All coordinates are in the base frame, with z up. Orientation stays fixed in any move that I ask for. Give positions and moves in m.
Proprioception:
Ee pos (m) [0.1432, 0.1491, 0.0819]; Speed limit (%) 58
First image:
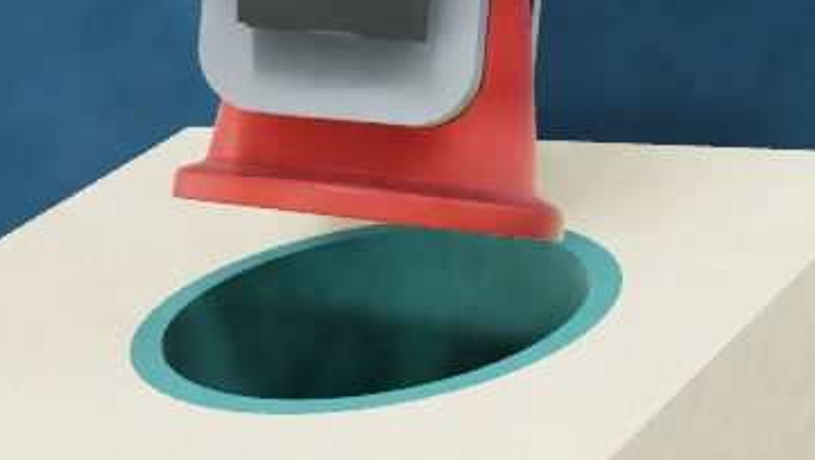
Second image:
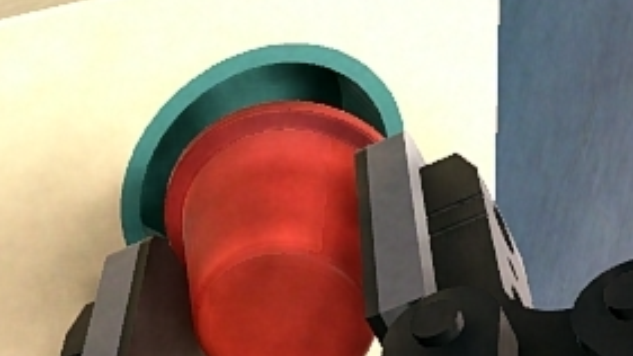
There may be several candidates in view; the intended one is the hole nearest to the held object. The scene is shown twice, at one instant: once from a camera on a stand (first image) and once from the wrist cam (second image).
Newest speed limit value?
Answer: 58%
